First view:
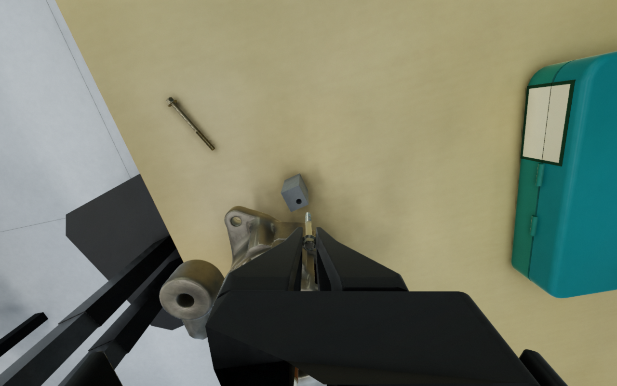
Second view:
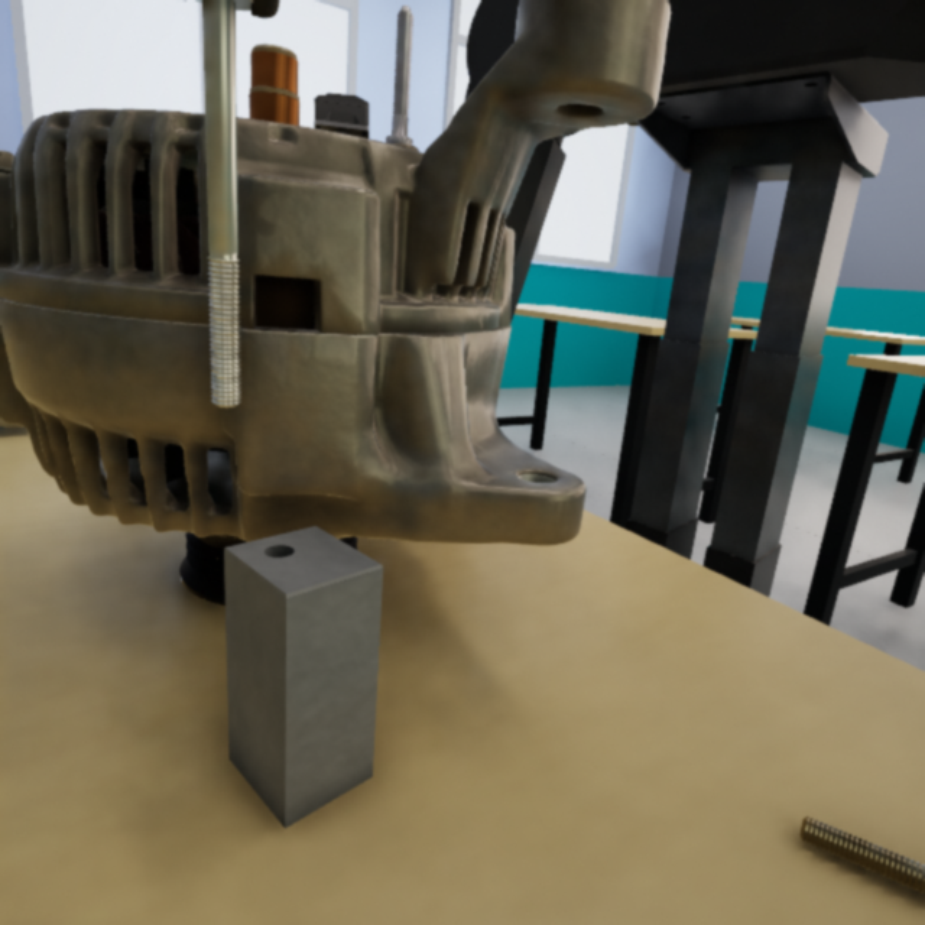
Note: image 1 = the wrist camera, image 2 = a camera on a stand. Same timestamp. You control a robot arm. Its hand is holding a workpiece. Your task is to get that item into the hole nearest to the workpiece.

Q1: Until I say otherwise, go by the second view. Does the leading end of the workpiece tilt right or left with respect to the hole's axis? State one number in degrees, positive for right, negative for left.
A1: 0

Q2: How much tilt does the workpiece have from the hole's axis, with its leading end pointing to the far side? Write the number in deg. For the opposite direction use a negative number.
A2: 7

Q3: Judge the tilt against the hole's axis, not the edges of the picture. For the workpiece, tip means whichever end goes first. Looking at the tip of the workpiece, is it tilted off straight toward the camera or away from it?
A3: Away

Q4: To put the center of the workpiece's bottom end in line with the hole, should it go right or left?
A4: Right
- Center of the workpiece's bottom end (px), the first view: (308, 214)
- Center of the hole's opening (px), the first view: (298, 201)
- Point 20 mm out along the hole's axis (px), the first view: (298, 209)
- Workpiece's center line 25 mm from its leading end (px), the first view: (308, 224)
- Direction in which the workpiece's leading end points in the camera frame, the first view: [-0.01, -0.21, 0.98]
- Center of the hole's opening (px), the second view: (279, 551)
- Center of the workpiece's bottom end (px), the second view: (226, 404)
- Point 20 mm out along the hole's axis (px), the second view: (279, 447)
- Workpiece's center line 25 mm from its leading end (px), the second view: (223, 253)
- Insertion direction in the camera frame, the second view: [-0.08, 0.96, 0.28]
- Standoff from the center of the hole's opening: 27 mm
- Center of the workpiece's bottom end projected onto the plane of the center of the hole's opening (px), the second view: (229, 549)
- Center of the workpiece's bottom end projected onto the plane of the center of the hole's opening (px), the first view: (307, 203)
